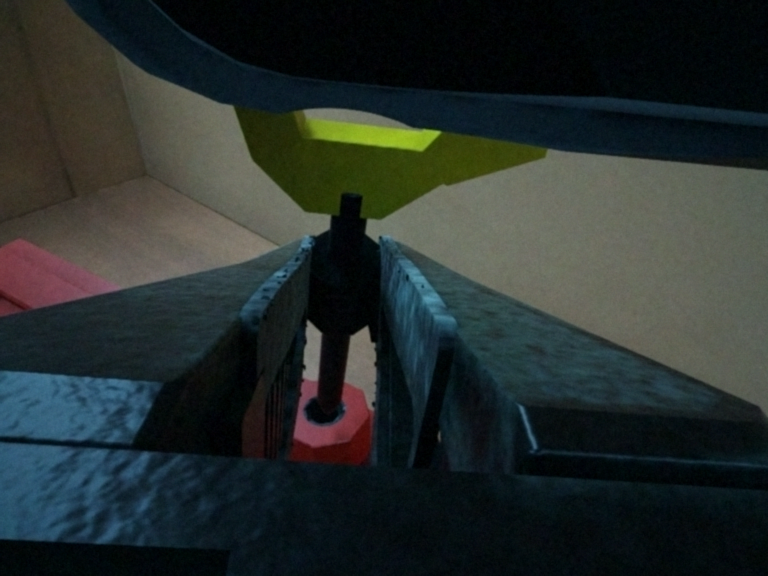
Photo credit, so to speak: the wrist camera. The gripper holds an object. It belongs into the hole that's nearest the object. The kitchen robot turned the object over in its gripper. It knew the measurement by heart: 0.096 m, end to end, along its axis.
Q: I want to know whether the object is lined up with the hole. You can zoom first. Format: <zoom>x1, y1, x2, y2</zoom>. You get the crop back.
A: <zoom>240, 330, 450, 540</zoom>
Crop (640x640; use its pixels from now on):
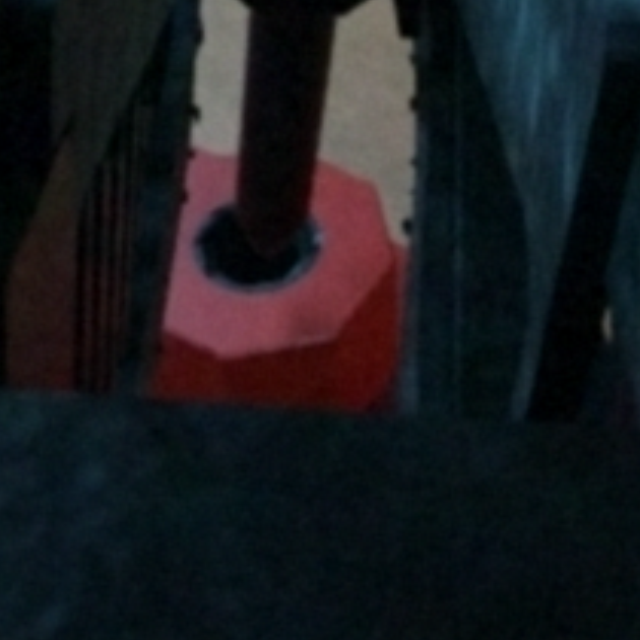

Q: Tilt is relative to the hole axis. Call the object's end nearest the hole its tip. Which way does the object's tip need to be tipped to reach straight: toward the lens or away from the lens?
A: Toward the lens, by 13°.

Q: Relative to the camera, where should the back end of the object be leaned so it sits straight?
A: Away from the camera

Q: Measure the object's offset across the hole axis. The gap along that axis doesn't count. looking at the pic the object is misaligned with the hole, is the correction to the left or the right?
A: to the left

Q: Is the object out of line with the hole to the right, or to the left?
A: right

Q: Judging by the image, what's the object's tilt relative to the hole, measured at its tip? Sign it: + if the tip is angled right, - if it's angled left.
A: -5°

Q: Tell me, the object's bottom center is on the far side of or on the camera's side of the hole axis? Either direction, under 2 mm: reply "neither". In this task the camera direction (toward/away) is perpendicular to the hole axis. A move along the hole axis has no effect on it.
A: Camera's side

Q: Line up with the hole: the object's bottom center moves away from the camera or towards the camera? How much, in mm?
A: 4.7 mm away

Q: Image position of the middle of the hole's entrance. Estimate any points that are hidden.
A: (257, 243)

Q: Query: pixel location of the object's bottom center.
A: (268, 243)

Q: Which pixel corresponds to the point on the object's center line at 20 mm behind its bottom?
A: (283, 104)

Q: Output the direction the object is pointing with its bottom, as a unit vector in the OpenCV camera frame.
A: [-0.13, 0.66, 0.74]

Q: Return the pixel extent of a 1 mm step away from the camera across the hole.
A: 9.0

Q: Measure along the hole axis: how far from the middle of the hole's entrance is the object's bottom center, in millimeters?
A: 5.1 mm

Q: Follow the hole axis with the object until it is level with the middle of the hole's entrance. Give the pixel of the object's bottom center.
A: (271, 285)

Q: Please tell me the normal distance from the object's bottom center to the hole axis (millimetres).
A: 4.8
